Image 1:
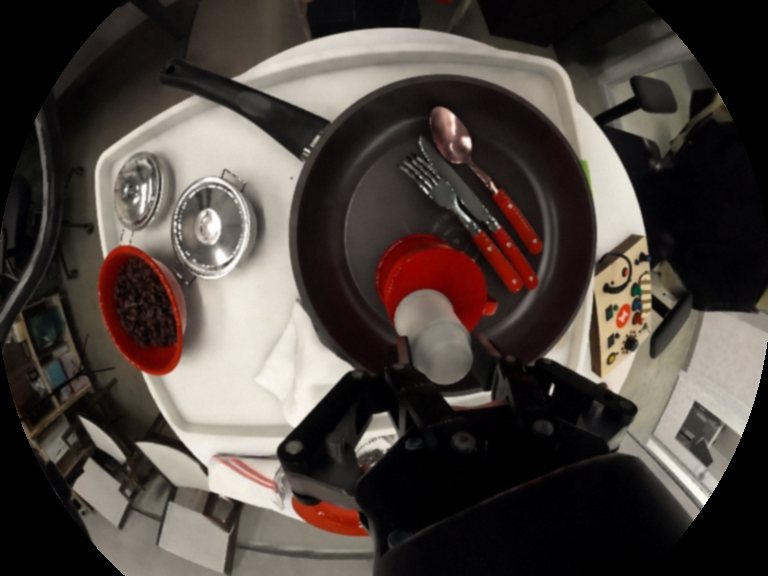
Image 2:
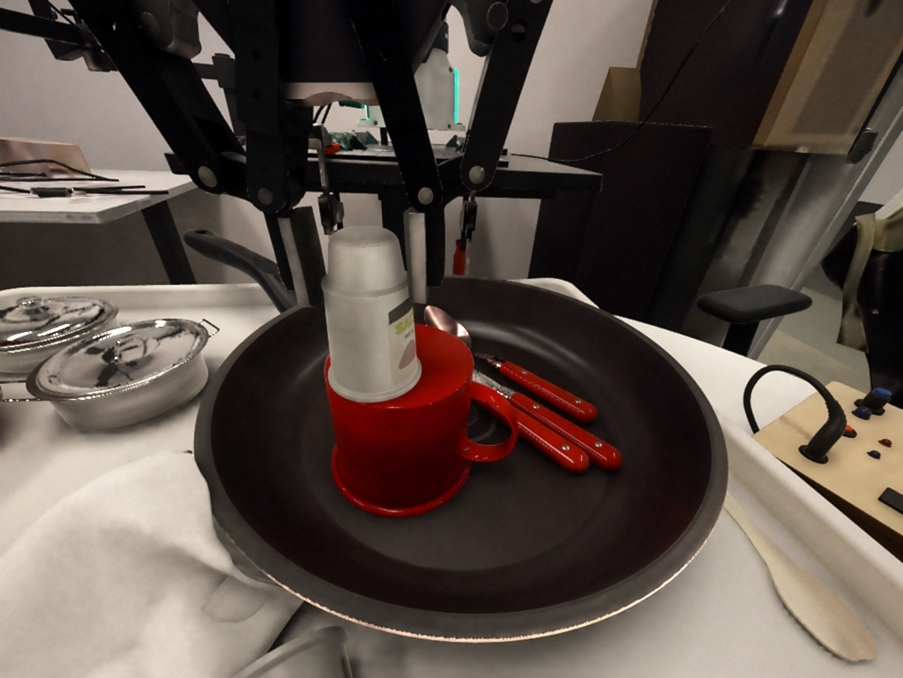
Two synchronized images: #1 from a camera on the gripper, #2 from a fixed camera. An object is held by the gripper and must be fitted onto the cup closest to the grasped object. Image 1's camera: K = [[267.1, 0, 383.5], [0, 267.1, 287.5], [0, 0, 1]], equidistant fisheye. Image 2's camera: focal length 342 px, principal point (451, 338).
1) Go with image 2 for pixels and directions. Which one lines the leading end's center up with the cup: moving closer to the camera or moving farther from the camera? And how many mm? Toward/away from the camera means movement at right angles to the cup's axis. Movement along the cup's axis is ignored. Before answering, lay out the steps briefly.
Image 2: leading end at (376, 372), cup at (401, 357)
Image 1: leading end at (424, 318), cup at (439, 300)
Let g be the gap along the axis, d the offset away from image 2's camera, and s the offset to the right in image 2
s ≈ -13.6 mm
In image 2 it looks -6.8 mm out along the axis: 0.82 g + 0.57 d + 0.02 s = -6.8
In image 1 it looks 2.8 mm out along the axis: 0.39 g - 0.78 d + 0.49 s = 2.8
Solving: g = 0.4 mm, d = -12.0 mm
Final answer: 12.0 mm farther
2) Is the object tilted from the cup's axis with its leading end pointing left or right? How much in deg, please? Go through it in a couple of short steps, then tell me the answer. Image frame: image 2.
Leading end at (376, 372)
50 mm back along its center line: (367, 281)
If it were straight, that would be at (368, 280)
The difference has a component of 0.4 px left
At about 2.33 px/mm, that's 0.4 / 2.33 = 0.2 mm
Its back end leans asin(0.2 / 50) = 0° that way
Final answer: 0°
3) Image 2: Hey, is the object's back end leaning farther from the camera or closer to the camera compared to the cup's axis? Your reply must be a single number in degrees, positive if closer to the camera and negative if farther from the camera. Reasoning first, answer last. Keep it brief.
Leading end at (376, 372)
50 mm back along its center line: (367, 281)
If it were straight, that would be at (368, 280)
The difference has a component of 0.4 px closer to the camera
At about 0.86 px/mm, that's 0.4 / 0.86 = 0.5 mm
Its back end leans asin(0.5 / 50) = 1° that way, so its leading end points farther from the camera
Final answer: +1
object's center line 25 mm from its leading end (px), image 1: (431, 331)
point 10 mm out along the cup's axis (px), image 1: (443, 304)
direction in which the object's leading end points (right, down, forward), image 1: [-0.06, -0.26, 0.96]
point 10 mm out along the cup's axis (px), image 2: (400, 342)
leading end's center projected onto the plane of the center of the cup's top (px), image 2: (376, 372)
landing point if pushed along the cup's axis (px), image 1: (424, 318)
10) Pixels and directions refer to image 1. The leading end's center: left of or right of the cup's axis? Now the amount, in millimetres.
11.4 mm left
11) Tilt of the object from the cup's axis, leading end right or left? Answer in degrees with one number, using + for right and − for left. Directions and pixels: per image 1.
0
